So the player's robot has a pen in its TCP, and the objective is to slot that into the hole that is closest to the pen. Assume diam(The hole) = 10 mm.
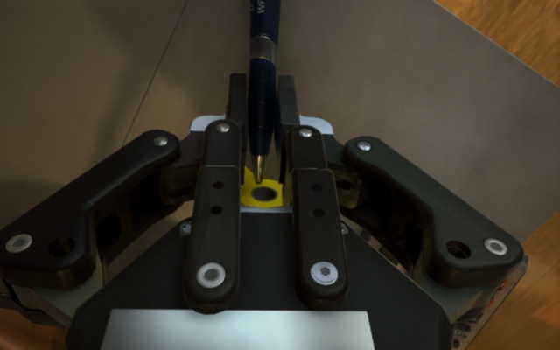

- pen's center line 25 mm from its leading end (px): (260, 129)
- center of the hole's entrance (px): (264, 193)
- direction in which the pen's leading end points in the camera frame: [-0.06, 0.88, 0.47]

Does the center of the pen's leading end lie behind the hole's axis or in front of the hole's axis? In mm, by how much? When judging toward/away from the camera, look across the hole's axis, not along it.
behind, 3.8 mm

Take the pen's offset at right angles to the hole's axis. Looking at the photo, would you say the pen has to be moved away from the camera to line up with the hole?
No

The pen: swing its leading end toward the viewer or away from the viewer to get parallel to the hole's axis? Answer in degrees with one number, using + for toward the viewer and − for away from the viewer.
-3
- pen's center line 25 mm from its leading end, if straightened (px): (260, 131)
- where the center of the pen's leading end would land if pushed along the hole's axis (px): (258, 188)
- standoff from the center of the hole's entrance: 3.0 mm
